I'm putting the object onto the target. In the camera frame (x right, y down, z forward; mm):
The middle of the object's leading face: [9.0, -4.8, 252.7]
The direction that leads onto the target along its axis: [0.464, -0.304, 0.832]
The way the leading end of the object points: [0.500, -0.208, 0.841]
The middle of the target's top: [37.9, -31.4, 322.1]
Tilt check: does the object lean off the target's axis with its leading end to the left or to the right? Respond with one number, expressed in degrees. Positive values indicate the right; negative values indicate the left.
2
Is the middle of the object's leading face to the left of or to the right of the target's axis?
right
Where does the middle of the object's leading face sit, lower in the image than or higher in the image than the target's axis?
lower
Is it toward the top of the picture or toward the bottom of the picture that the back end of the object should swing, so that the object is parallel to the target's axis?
down
